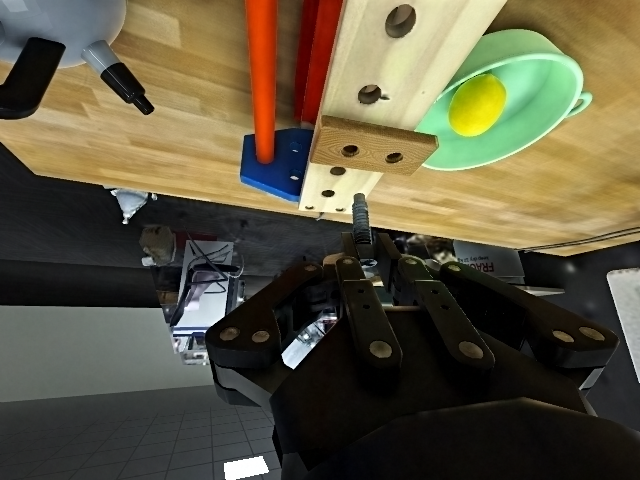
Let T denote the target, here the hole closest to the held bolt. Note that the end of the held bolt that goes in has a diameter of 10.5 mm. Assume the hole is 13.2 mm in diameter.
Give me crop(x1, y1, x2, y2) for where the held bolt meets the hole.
crop(300, 110, 430, 240)
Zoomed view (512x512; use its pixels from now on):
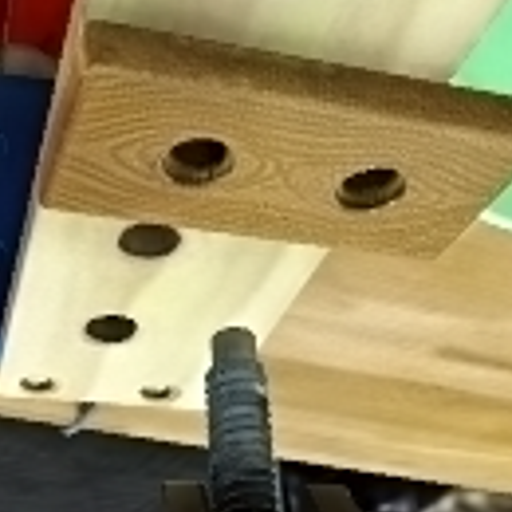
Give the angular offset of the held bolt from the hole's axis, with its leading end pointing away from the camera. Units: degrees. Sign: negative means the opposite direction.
5.0
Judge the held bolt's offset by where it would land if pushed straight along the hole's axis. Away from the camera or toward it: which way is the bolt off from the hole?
away
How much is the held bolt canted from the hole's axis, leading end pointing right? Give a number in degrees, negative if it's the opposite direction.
0.3
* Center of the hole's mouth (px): (197, 164)
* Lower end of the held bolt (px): (232, 338)
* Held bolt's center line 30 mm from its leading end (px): (243, 483)
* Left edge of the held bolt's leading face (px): (210, 340)
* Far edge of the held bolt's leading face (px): (233, 351)
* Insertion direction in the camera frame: [-0.02, -0.94, 0.34]
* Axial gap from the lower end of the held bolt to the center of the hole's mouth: 33.1 mm
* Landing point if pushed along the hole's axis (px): (221, 189)
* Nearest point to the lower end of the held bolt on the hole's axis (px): (208, 317)
